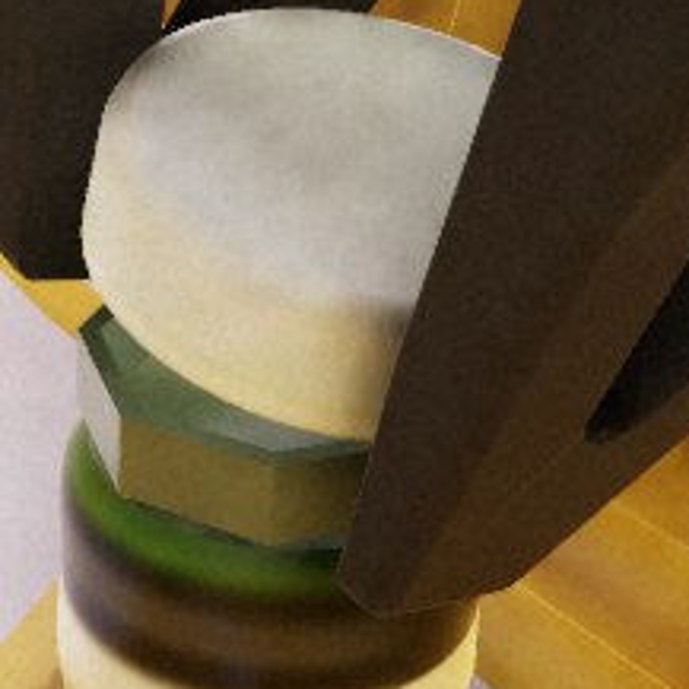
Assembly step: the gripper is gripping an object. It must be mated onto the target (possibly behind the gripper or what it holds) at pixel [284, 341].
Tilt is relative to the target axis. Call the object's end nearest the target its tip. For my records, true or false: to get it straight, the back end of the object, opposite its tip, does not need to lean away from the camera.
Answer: False
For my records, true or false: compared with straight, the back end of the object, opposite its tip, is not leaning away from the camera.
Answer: True
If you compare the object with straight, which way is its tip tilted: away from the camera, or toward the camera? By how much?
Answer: Away from the camera, 6 degrees
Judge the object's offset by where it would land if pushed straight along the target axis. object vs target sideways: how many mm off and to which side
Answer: 3.4 mm, right
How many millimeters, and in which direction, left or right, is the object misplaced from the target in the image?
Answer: 3.4 mm, right
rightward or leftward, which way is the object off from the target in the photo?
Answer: rightward
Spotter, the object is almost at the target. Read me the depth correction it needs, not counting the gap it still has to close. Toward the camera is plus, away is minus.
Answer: -3.2 mm
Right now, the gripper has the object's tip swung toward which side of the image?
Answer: Left
